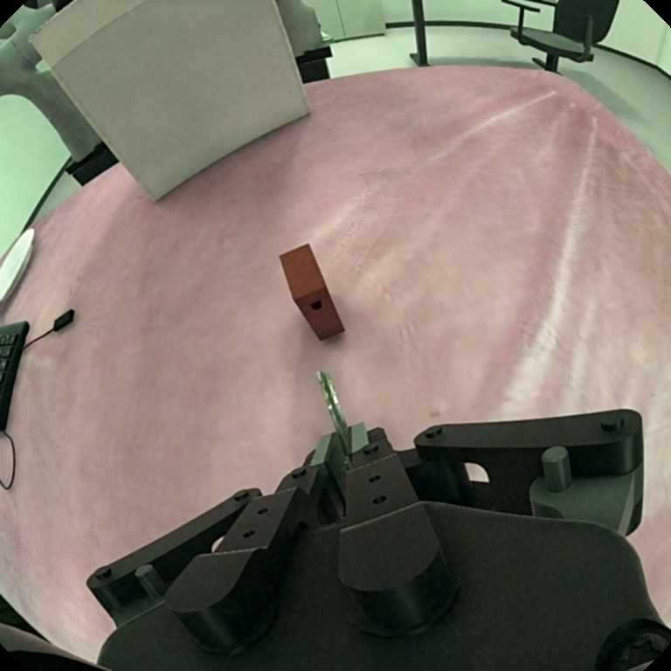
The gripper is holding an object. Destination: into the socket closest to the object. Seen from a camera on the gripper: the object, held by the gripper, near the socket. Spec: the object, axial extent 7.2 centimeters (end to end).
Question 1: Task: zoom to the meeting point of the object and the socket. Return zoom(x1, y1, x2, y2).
zoom(200, 260, 390, 450)
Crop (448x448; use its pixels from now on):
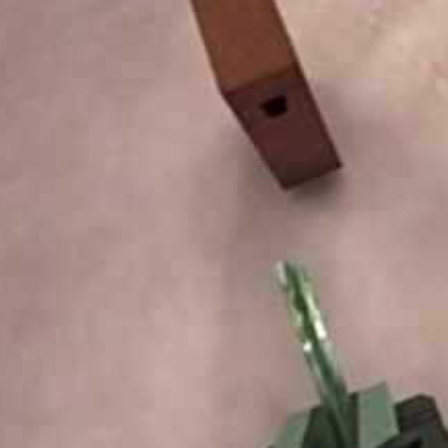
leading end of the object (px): [288, 260]
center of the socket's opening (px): [275, 107]
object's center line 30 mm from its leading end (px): [341, 410]
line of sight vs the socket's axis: 58.1°
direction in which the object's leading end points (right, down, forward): [-0.33, -0.87, 0.35]
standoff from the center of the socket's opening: 31.6 mm
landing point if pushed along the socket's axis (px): [241, 125]
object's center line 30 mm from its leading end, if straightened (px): [340, 408]
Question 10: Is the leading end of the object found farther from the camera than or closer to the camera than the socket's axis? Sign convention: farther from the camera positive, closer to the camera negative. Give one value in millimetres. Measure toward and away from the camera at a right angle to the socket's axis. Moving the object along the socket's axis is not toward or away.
2.4
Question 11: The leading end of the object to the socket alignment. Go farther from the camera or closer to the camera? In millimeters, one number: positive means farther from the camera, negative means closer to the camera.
-2.4
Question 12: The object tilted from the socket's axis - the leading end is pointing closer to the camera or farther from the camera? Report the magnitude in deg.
closer, 4.9°
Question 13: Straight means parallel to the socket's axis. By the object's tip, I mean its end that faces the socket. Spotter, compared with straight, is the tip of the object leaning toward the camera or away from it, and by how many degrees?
Toward the camera, 4.9°
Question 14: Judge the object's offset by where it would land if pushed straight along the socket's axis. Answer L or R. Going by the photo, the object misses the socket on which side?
L
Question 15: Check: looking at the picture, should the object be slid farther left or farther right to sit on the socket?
Farther right
